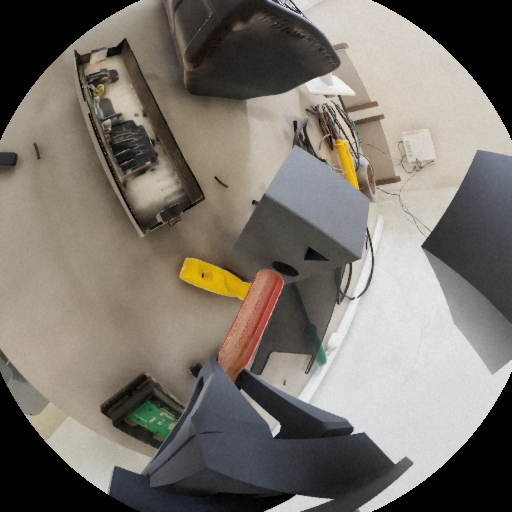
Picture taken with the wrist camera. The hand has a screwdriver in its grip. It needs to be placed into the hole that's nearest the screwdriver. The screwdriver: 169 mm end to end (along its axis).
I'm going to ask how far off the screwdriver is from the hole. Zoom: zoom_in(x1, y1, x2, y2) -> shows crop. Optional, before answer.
zoom_in(180, 220, 340, 380)
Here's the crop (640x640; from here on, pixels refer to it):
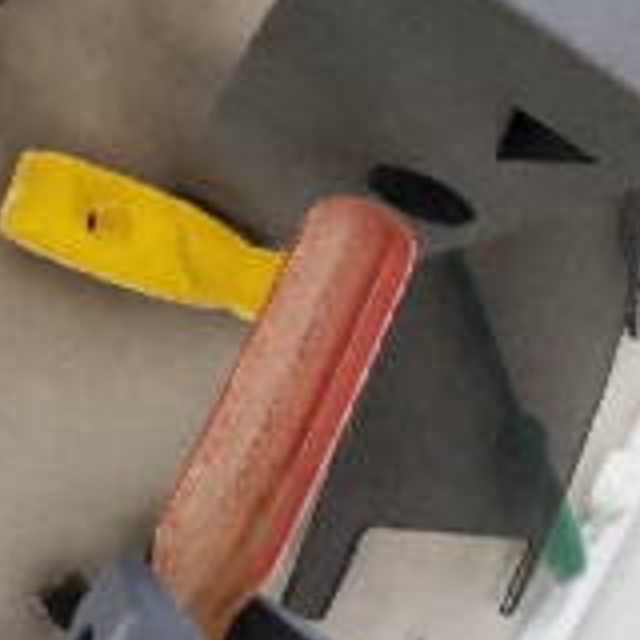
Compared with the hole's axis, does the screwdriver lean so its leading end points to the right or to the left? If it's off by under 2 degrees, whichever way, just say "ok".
ok
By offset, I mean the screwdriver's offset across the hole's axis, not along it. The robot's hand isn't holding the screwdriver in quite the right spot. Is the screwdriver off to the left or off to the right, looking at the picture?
It's off to the left.
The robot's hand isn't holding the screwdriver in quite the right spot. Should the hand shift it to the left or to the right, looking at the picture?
It should shift it to the right.
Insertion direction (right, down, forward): [0.42, -0.83, 0.37]
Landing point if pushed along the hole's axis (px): [387, 176]
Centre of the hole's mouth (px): [418, 197]
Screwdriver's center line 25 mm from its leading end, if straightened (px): [306, 351]
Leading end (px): [373, 207]
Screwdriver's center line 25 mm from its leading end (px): [308, 352]
